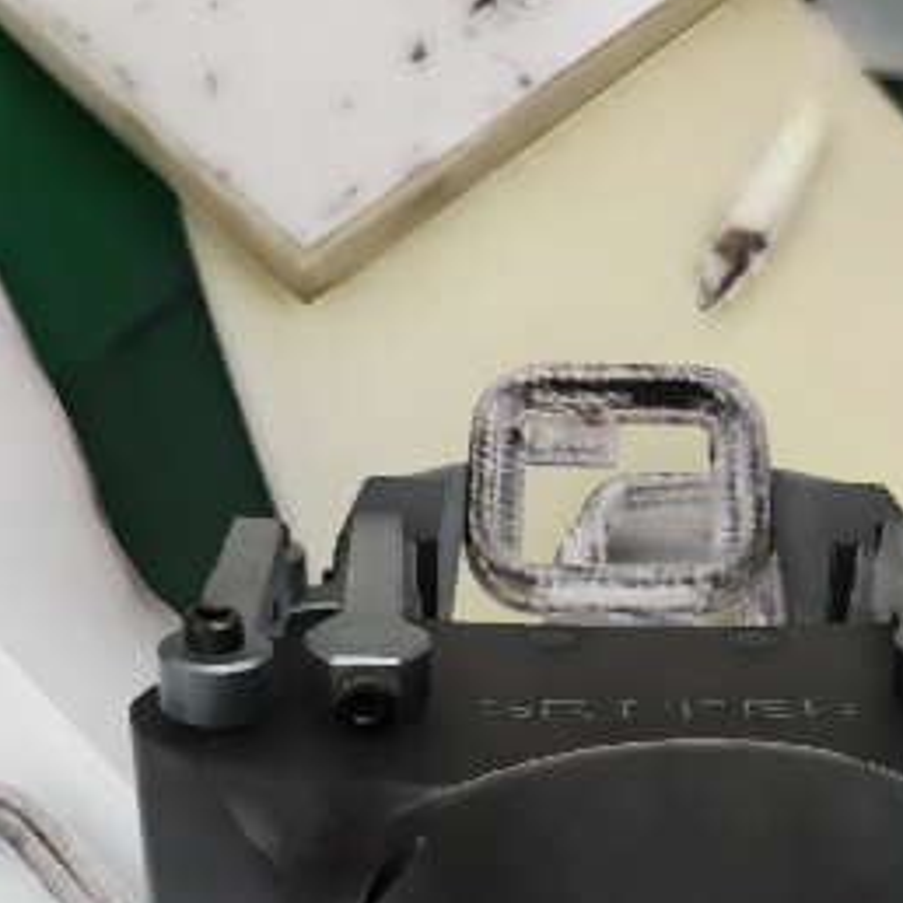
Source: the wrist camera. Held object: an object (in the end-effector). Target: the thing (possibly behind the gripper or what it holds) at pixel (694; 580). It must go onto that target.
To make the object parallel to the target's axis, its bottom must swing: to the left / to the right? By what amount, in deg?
1° left

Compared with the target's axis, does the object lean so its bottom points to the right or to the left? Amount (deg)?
1° right

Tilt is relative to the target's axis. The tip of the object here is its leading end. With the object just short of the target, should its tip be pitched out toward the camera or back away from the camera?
Out toward the camera

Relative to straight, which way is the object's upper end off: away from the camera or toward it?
Its upper end is off toward the camera.
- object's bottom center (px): (617, 501)
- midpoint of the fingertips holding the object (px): (617, 482)
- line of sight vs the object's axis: 27°
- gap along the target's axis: 27 mm
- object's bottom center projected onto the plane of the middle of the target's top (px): (606, 573)
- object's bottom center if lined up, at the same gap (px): (713, 508)
